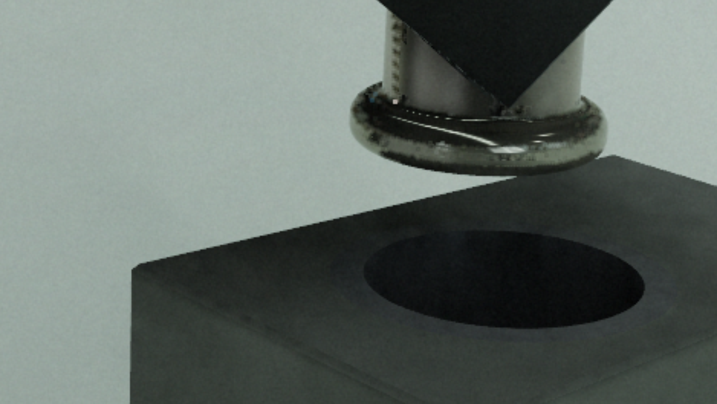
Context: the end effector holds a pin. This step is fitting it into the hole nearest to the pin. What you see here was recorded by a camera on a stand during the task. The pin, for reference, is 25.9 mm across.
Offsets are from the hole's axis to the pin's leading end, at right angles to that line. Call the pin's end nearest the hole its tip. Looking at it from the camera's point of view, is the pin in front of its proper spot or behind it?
behind
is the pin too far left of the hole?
yes
